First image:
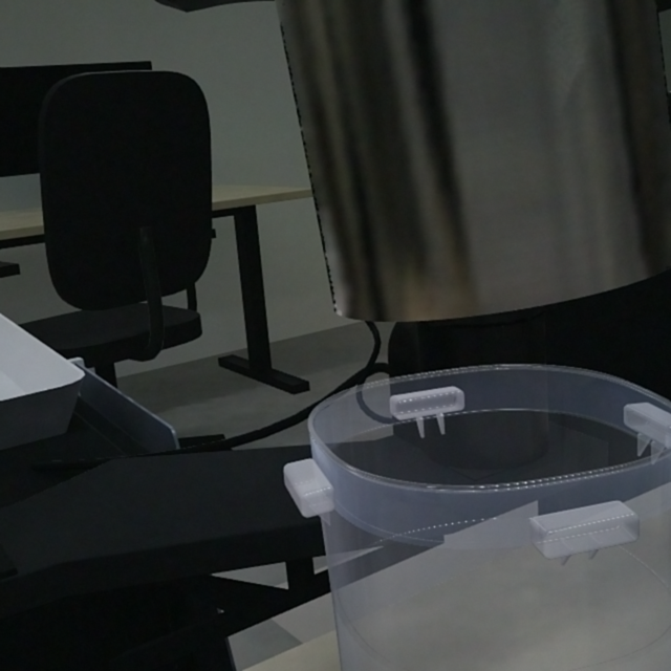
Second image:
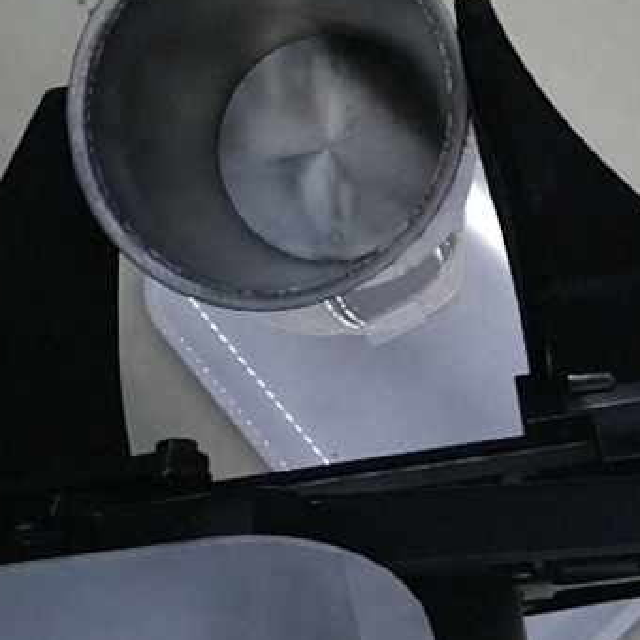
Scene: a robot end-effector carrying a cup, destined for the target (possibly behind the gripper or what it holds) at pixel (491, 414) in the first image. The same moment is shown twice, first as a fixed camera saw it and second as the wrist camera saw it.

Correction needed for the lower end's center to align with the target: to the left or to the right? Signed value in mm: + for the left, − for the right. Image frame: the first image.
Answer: 3.9
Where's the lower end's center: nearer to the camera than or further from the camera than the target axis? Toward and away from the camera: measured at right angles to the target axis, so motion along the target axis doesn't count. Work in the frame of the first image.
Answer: nearer
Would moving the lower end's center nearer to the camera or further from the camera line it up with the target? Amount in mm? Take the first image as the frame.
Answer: further, 9.0 mm
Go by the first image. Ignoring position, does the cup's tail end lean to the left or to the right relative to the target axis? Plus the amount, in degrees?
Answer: left, 6 degrees
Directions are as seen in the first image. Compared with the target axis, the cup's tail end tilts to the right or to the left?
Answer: left
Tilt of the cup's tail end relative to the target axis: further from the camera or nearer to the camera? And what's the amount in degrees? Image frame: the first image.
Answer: further, 1 degree
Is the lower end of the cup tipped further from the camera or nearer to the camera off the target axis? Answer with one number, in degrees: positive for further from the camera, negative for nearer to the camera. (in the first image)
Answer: -1
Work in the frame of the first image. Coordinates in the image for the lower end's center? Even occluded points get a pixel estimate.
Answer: [503, 276]
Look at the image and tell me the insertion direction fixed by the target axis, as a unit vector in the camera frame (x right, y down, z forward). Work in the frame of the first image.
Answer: [0.08, 0.97, 0.23]
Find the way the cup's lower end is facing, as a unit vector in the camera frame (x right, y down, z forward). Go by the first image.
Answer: [0.19, 0.96, 0.20]
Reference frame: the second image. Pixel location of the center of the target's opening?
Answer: [325, 192]
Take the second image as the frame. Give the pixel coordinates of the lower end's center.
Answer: [338, 152]
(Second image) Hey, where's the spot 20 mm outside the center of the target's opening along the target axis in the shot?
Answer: [312, 179]
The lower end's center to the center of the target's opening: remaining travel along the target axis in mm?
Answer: 32.0 mm
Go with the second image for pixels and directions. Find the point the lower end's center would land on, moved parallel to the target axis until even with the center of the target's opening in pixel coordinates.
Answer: [355, 177]
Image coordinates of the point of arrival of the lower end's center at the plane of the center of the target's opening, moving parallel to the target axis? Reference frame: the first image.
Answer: [509, 427]
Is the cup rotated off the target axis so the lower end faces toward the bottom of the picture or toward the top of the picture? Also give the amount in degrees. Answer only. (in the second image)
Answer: up, 6 degrees
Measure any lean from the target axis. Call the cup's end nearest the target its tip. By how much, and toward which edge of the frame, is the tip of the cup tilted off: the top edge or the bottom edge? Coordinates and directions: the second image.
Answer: 6° toward the top edge
